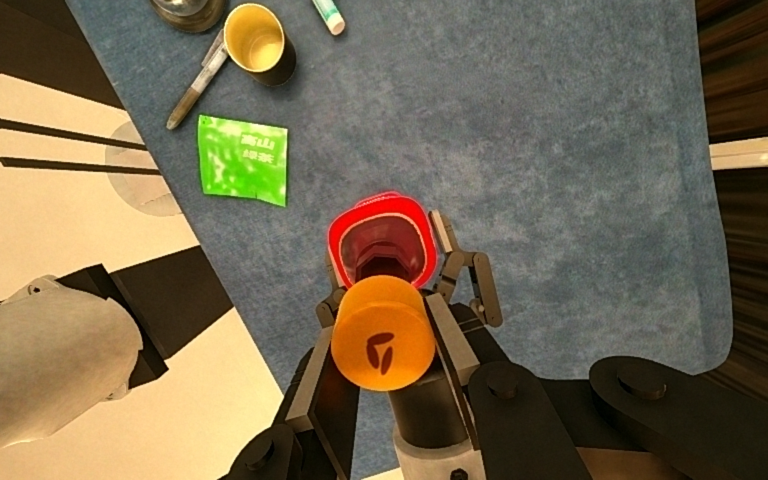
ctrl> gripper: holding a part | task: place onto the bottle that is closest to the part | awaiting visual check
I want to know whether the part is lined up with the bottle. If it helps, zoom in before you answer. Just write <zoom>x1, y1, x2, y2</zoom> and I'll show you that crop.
<zoom>300, 220, 480, 400</zoom>
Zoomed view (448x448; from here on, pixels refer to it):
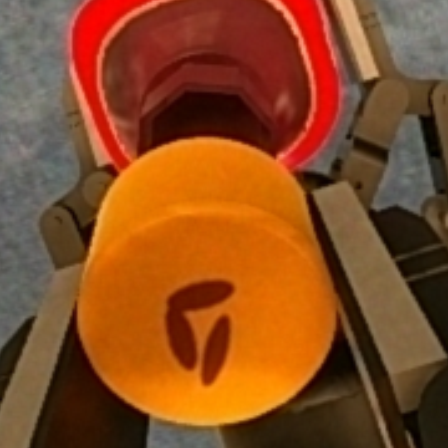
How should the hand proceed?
Swing the part's back end 4 deg toward the viewer, pivoting on its leading end. Shift the part 0.55 cm toward the viewer. Then push it straight on.
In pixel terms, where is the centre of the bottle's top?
[207, 151]
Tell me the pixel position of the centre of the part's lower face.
[205, 236]
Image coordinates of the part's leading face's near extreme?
[205, 136]
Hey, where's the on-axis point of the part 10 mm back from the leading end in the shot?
[206, 281]
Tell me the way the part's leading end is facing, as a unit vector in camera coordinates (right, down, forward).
[-0.02, -0.27, 0.96]
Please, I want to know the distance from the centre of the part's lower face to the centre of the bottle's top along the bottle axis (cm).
1.87
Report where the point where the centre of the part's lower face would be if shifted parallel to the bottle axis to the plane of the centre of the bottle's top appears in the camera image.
[205, 182]
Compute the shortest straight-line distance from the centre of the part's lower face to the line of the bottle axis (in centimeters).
0.55
